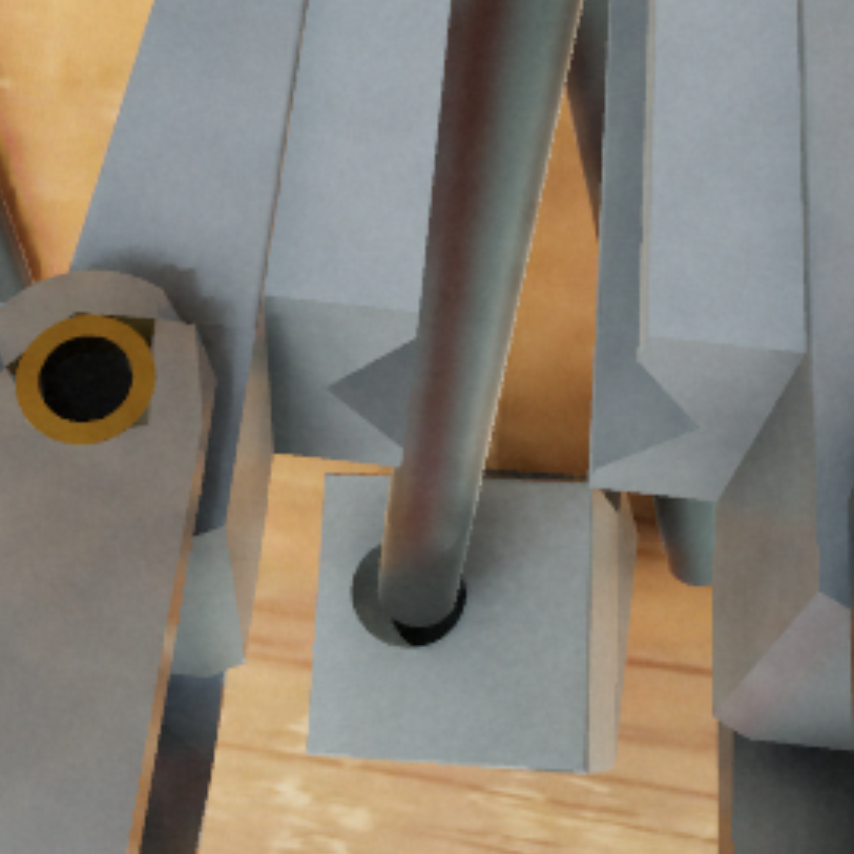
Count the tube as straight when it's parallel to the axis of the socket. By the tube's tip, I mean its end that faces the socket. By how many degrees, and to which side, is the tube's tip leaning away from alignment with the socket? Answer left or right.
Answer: 14 degrees, left
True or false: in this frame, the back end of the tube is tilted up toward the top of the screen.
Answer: True
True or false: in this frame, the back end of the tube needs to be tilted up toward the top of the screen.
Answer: False
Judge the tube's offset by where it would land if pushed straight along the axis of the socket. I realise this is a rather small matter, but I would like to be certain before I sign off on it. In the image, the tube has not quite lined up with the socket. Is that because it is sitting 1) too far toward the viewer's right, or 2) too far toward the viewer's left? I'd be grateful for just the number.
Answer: 1
